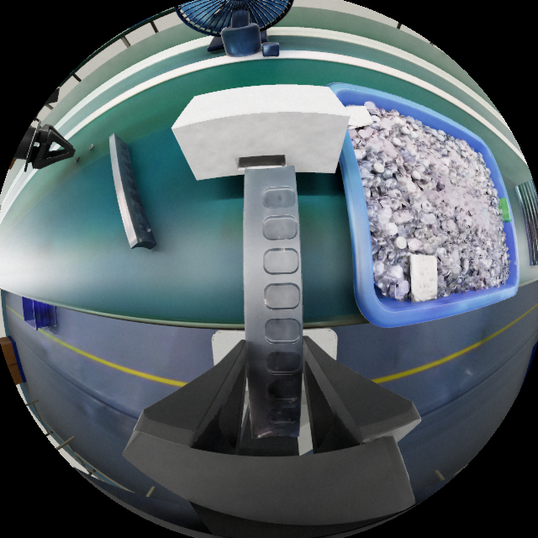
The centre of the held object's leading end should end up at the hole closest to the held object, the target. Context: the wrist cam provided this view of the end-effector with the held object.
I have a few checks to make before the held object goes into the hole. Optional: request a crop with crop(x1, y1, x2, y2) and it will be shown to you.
crop(140, 100, 360, 320)
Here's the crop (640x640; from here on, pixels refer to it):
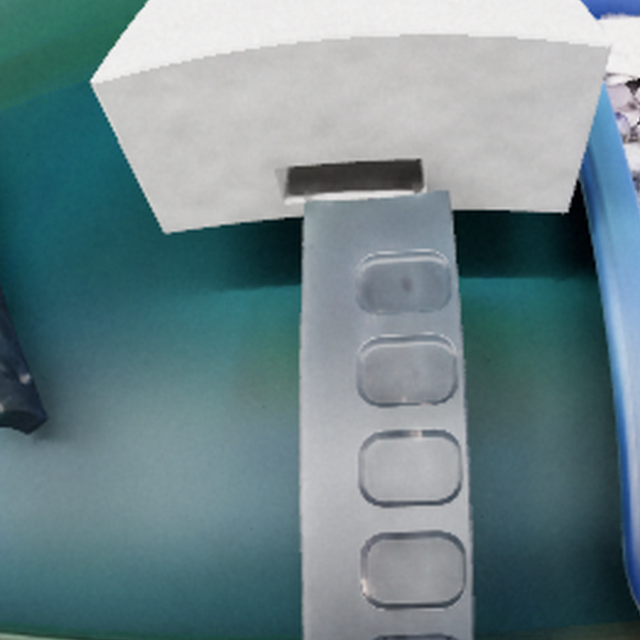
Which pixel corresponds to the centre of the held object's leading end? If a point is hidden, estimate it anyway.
x=378, y=204
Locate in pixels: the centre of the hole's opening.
x=351, y=180
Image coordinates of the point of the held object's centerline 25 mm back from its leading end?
x=381, y=296
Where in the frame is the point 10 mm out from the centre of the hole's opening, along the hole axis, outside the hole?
x=350, y=207
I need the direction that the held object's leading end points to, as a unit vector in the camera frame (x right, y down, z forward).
[-0.02, -0.99, 0.10]
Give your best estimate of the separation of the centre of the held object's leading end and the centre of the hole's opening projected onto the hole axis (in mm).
7
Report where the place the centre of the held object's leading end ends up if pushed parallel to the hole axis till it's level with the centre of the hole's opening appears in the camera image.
x=378, y=186
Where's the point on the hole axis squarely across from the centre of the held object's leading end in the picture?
x=351, y=198
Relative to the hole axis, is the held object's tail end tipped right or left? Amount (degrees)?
1° right
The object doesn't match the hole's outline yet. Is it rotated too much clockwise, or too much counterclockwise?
It's rotated too much counterclockwise.
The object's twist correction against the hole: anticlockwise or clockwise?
The twist correction is clockwise.
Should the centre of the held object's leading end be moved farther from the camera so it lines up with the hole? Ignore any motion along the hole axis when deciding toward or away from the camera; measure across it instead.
no
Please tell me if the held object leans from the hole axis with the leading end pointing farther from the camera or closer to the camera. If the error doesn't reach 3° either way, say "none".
closer
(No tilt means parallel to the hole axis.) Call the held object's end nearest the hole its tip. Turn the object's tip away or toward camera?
away
